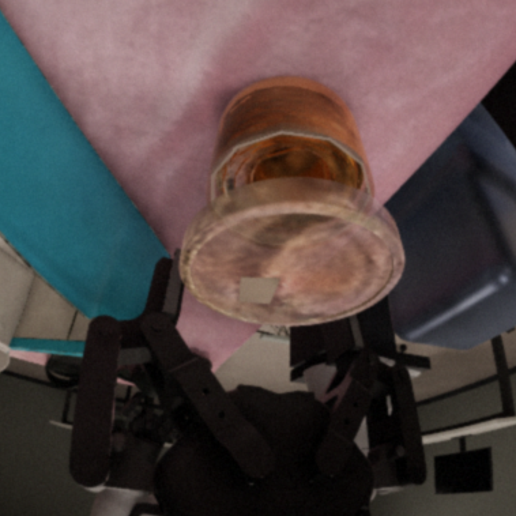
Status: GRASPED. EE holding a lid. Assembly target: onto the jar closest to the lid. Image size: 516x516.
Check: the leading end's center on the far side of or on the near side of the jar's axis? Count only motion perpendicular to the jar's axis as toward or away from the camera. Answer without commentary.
near side

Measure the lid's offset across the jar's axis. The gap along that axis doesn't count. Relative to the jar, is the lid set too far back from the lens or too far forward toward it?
Too far forward toward the lens, 6.8 mm.

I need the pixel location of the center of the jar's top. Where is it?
(290, 198)

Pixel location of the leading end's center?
(291, 258)

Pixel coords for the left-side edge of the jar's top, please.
(211, 202)

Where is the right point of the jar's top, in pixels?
(369, 198)

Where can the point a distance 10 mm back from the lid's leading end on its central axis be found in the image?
(292, 279)

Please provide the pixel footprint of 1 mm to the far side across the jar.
1.4

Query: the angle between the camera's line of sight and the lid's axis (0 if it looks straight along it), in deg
55 degrees

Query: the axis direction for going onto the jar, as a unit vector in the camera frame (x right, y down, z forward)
[0.06, -0.86, 0.50]

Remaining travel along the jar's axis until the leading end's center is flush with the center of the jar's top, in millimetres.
41.0 mm

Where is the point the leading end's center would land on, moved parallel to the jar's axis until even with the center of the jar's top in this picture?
(289, 188)
